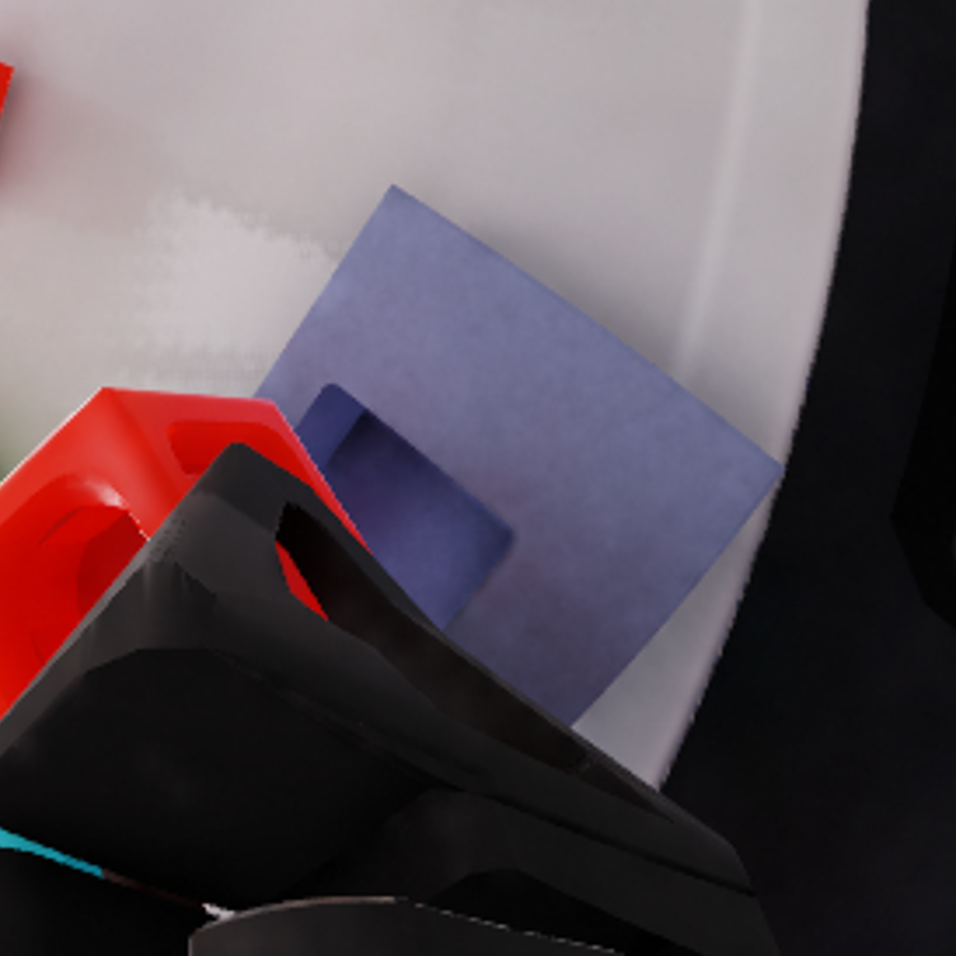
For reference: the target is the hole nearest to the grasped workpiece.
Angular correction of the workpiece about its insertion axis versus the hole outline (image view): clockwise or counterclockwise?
counterclockwise

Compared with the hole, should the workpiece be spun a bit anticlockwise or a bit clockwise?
anticlockwise

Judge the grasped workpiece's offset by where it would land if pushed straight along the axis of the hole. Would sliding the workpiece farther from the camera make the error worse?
Yes

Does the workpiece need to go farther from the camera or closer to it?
Closer to the camera, by 8.6 mm.
